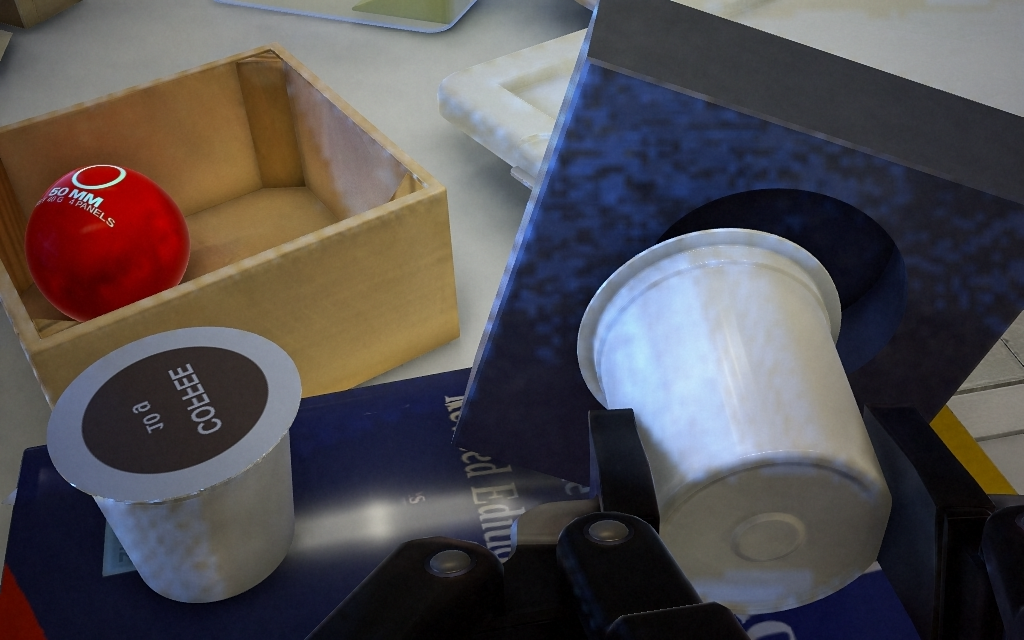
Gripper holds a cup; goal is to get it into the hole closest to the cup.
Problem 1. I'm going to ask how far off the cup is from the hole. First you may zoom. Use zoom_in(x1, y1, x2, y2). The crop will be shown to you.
zoom_in(400, 50, 990, 640)
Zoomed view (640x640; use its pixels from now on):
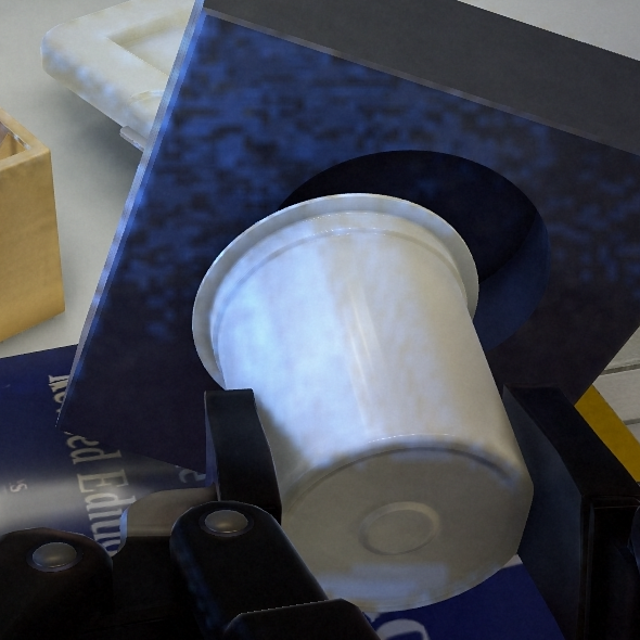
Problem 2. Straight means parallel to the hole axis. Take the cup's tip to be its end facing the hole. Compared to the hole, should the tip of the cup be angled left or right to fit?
Right.
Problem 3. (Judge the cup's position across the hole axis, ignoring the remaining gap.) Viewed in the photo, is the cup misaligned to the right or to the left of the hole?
Left
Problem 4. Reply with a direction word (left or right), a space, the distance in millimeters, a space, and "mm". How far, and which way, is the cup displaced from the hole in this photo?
left 11.1 mm
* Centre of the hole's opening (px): [400, 270]
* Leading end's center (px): [334, 312]
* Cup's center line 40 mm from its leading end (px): [387, 496]
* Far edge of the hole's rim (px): [397, 373]
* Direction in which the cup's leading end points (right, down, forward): [-0.04, -0.63, 0.77]
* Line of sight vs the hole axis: 40°
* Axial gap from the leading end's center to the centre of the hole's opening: 11.6 mm
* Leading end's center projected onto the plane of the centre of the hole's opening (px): [335, 268]
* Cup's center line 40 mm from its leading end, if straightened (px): [327, 499]
